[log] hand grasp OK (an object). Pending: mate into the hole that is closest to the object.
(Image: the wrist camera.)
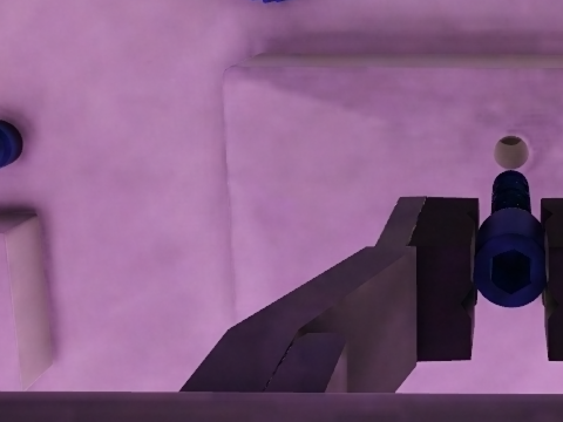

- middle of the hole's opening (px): (511, 152)

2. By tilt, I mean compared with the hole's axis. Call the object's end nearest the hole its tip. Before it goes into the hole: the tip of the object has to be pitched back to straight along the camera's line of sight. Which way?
Toward the lens
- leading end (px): (510, 186)
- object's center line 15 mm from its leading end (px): (510, 226)
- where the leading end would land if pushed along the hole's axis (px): (509, 152)

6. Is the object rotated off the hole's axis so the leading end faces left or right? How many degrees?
1.0 degrees right
